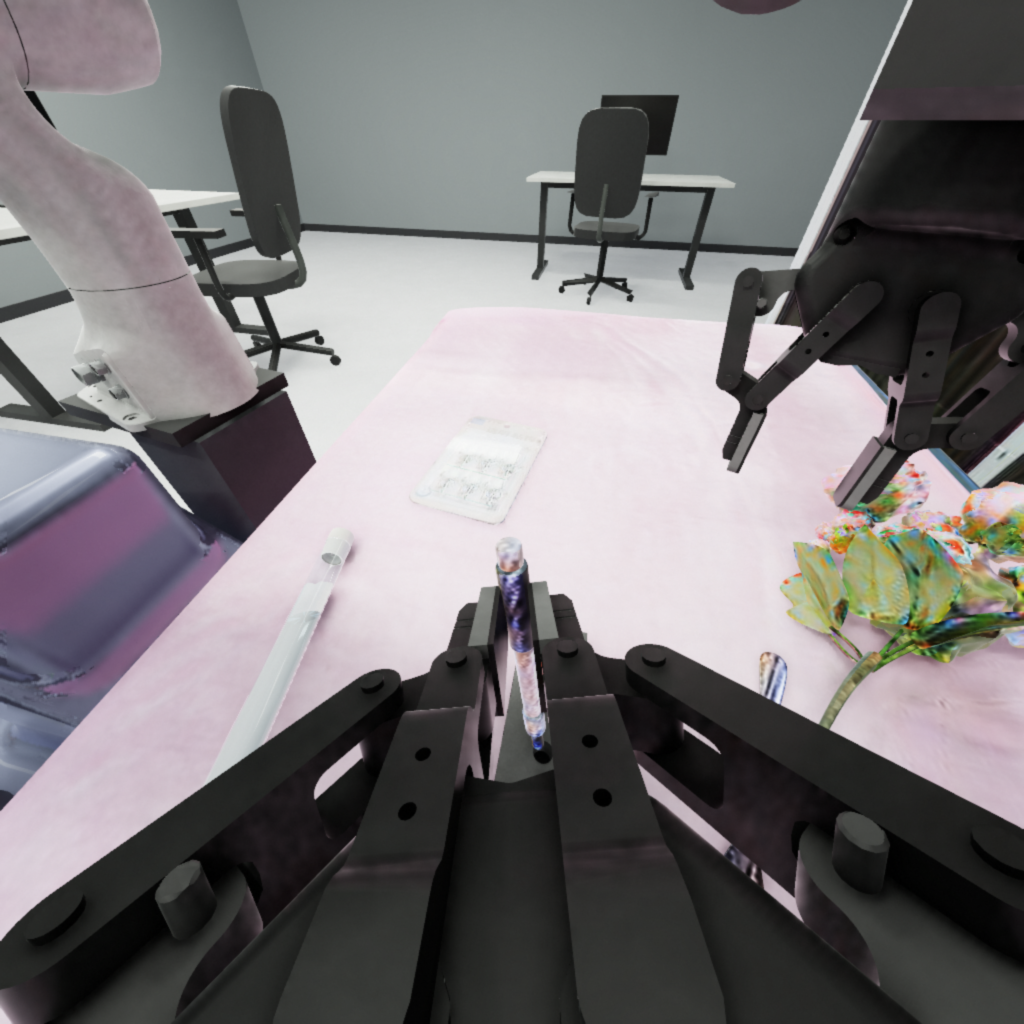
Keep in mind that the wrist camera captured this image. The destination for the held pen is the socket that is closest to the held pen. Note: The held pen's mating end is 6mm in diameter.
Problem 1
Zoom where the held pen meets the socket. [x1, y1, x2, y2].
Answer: [490, 700, 590, 800]
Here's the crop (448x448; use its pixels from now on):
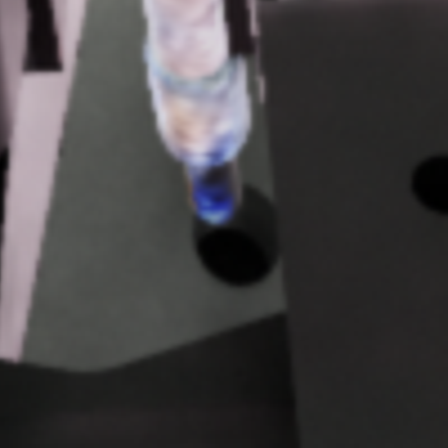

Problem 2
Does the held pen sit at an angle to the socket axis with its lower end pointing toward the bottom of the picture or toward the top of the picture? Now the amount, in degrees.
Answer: Down, 8°

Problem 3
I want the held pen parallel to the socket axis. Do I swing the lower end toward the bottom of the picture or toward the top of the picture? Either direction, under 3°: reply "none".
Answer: Up

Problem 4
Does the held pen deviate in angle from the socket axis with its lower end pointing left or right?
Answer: Right

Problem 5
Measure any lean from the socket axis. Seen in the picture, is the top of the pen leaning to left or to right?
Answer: left

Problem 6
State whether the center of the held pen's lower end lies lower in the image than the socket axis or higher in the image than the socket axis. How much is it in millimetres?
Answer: Higher, 1.8 mm

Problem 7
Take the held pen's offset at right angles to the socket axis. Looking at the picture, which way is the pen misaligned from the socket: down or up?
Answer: Up
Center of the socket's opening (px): [238, 233]
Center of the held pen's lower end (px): [216, 198]
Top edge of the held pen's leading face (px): [215, 171]
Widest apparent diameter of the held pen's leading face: 55 px
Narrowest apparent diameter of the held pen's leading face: 51 px
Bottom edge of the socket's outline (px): [240, 286]
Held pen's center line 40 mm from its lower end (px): [190, 28]
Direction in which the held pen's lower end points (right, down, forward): [0.11, 0.80, 0.59]
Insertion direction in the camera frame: [-0.01, 0.72, 0.70]

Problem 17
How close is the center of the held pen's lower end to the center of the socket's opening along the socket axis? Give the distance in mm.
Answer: Hard to tell when looking along the axis: probably 0 to 24 mm. A side view would help.
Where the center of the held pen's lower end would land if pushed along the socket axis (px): [212, 217]
